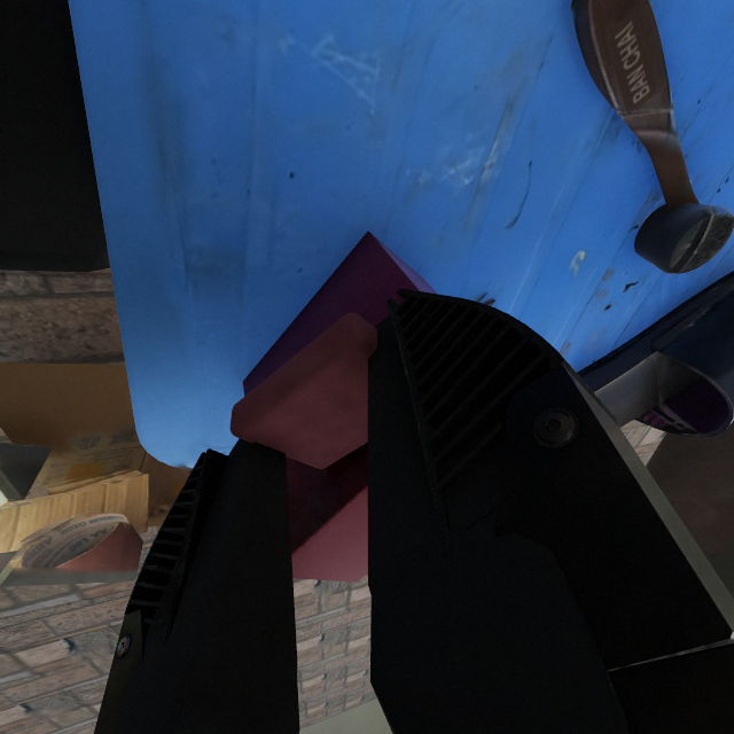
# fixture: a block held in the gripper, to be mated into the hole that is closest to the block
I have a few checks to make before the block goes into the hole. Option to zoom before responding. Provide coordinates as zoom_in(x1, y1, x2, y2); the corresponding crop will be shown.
zoom_in(200, 280, 500, 580)
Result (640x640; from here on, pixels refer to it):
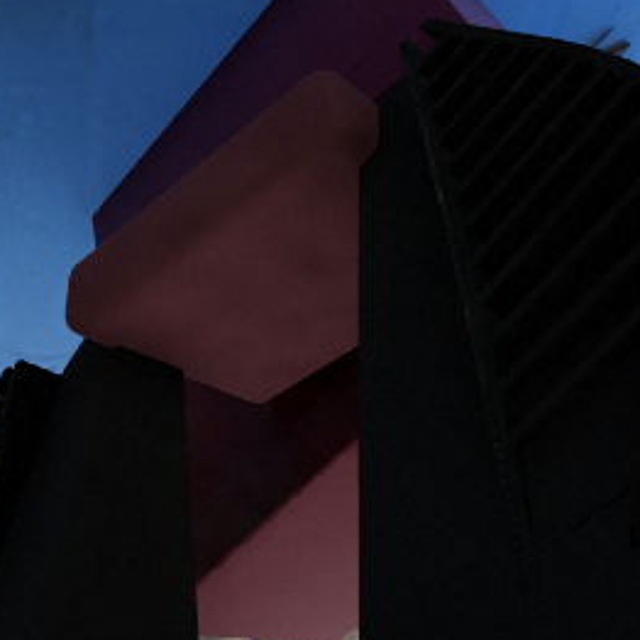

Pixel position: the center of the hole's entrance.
(377, 290)

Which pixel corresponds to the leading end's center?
(374, 308)

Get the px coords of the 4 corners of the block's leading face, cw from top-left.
(257, 351), (500, 195), (520, 255), (261, 410)

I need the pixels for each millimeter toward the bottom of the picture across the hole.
6.1

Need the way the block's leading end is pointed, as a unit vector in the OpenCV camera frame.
[0.66, 0.44, 0.61]

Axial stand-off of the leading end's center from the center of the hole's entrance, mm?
6.3 mm

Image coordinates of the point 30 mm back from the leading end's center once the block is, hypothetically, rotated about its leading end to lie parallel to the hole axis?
(221, 242)

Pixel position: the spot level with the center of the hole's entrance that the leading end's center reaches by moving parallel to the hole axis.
(401, 320)

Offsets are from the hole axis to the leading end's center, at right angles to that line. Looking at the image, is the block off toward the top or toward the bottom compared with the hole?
It's off toward the bottom of the image.

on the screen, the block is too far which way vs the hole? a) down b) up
a

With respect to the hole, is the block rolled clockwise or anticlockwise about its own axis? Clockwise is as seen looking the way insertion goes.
clockwise

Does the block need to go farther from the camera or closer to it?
Farther from the camera, by 7.7 mm.

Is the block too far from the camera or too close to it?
Too close to the camera, by 7.7 mm.

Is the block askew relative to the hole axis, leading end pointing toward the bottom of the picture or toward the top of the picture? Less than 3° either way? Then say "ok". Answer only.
down

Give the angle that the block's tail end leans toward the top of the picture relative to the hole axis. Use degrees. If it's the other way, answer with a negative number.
4
